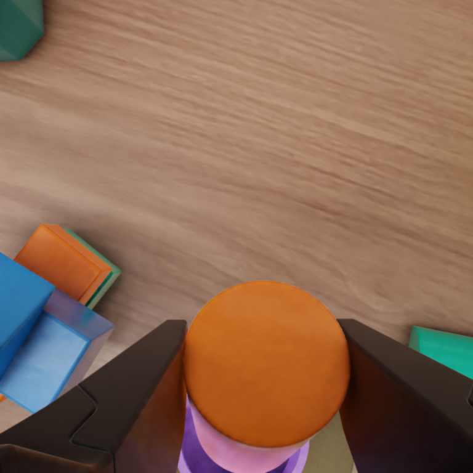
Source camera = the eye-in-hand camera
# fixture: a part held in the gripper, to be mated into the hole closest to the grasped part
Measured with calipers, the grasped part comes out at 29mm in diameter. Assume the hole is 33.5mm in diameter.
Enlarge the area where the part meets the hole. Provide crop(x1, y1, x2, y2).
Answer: crop(150, 263, 360, 473)
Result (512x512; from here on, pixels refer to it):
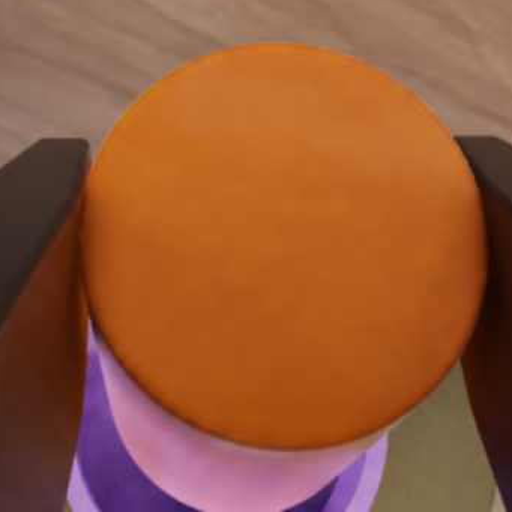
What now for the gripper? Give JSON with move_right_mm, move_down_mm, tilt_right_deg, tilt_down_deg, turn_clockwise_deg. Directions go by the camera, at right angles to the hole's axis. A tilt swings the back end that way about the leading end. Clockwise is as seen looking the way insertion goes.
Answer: {"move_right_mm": -1.5, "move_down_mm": 4.5, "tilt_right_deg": 2, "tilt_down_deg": 6, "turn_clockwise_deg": 0}
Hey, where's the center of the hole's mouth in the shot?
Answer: (221, 418)
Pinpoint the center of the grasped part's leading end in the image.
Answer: (239, 374)
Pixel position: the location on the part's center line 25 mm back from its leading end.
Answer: (253, 329)
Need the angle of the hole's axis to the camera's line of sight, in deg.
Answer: 5
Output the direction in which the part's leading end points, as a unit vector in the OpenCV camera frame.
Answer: [-0.03, 0.46, 0.89]
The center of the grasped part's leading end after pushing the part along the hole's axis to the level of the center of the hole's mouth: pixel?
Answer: (235, 377)
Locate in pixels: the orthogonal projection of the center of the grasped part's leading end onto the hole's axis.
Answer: (226, 417)
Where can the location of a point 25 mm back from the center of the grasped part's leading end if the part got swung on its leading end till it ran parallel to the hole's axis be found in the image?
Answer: (264, 359)
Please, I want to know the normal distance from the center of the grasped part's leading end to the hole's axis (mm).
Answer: 4.7
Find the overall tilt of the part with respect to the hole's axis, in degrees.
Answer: 7
